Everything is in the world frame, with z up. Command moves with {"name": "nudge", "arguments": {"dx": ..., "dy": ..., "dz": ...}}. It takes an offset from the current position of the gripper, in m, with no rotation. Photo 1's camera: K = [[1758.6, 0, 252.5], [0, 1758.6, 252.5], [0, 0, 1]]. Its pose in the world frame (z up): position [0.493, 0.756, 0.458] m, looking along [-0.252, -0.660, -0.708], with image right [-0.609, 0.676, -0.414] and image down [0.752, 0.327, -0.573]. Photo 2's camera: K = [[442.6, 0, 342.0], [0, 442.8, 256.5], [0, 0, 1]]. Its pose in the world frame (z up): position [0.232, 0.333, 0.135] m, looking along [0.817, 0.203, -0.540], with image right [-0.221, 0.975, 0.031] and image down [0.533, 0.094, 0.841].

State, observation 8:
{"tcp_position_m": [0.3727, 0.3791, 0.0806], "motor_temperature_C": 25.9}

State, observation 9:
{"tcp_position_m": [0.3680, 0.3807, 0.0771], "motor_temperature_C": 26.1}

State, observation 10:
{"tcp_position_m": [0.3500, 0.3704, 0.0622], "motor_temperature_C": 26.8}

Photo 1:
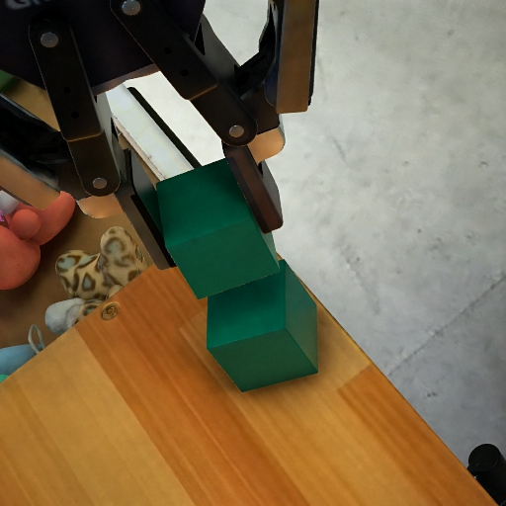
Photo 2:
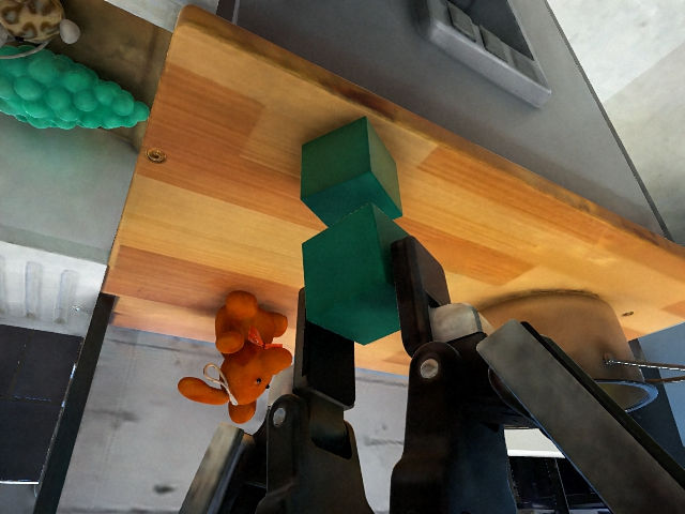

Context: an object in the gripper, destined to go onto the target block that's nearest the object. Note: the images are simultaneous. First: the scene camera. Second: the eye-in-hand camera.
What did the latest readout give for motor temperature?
26.8 C
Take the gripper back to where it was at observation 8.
{"name": "nudge", "arguments": {"dx": 0.0227, "dy": 0.0087, "dz": 0.0184}}
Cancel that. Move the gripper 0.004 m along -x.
{"name": "nudge", "arguments": {"dx": -0.0040, "dy": 0.0000, "dz": 0.0000}}
